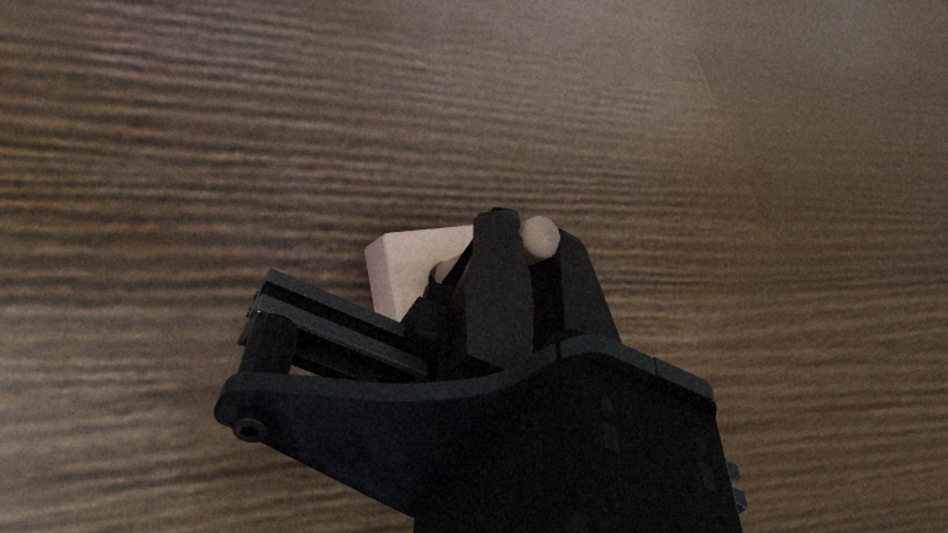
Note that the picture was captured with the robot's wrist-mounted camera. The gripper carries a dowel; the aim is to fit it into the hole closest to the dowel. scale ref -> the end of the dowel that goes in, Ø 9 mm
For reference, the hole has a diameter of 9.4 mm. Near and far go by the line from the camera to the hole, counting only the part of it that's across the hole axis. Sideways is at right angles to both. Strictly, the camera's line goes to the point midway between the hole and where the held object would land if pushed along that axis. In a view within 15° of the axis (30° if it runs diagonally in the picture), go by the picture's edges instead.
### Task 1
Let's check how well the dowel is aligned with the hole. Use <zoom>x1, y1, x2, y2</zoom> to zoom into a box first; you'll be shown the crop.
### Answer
<zoom>400, 210, 530, 340</zoom>
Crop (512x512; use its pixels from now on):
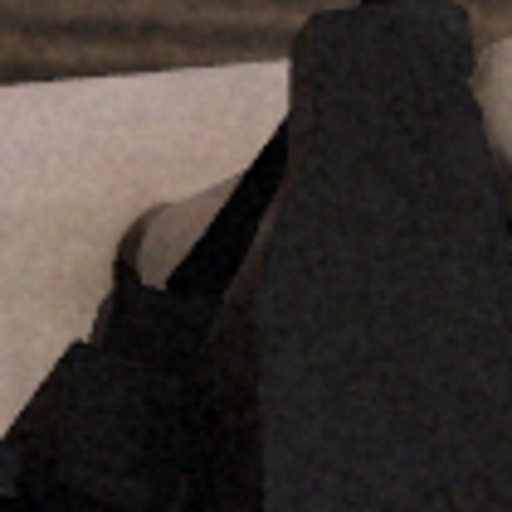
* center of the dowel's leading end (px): [202, 267]
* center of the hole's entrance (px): [187, 276]
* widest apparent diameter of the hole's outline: 153 px
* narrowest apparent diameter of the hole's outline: 135 px
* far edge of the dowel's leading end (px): [259, 240]
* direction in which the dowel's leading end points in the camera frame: [-0.39, 0.19, 0.90]
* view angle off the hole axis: 27°
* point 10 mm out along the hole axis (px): [253, 245]
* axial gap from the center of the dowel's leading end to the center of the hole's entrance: 3 mm
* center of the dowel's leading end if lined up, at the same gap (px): [207, 267]
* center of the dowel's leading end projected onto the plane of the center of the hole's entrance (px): [182, 277]
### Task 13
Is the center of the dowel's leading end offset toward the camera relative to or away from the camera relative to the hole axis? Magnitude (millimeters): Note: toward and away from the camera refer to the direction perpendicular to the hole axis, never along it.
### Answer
0 mm
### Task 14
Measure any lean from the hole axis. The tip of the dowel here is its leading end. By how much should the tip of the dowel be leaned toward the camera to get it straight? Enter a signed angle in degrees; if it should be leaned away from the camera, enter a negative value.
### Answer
3°
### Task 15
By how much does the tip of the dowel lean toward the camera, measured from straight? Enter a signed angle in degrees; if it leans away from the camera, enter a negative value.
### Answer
-3°
